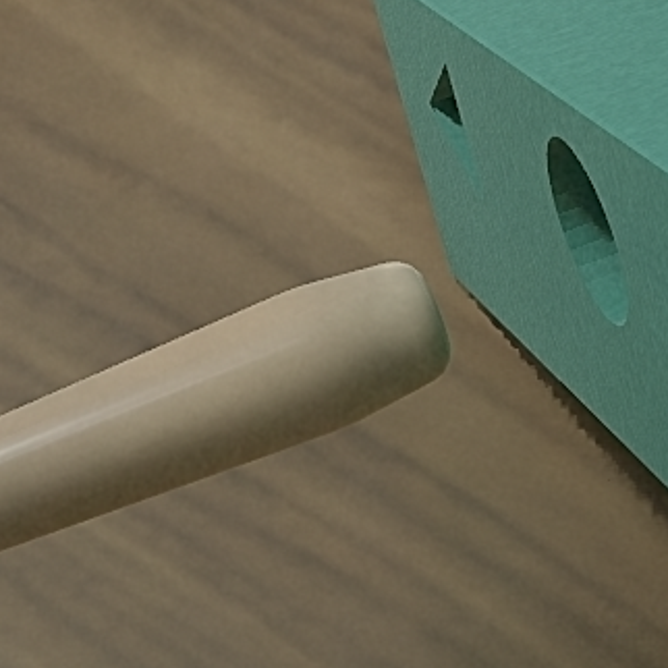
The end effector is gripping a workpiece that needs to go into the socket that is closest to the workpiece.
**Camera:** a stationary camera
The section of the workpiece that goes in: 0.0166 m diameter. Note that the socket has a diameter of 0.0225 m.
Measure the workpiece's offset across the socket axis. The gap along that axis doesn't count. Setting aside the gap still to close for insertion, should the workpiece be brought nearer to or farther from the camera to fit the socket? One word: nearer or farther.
nearer
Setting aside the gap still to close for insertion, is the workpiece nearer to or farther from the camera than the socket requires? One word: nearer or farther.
farther
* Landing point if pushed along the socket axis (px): x=590, y=256
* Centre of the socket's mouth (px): x=586, y=231
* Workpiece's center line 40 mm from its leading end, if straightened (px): x=100, y=430
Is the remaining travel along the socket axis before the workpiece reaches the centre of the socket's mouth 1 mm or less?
No
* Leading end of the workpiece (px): x=436, y=311
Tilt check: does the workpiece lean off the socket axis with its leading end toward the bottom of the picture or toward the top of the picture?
Up
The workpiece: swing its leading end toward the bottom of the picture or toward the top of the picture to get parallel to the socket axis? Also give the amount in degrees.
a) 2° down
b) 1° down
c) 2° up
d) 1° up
a
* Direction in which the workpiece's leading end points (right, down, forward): [0.93, -0.37, 0.05]
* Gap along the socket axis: 18.7 mm
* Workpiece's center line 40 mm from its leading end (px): x=105, y=444
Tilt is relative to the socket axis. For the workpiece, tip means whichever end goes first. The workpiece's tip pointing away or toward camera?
toward
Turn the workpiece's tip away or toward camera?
away
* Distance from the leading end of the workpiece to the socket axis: 3.9 mm
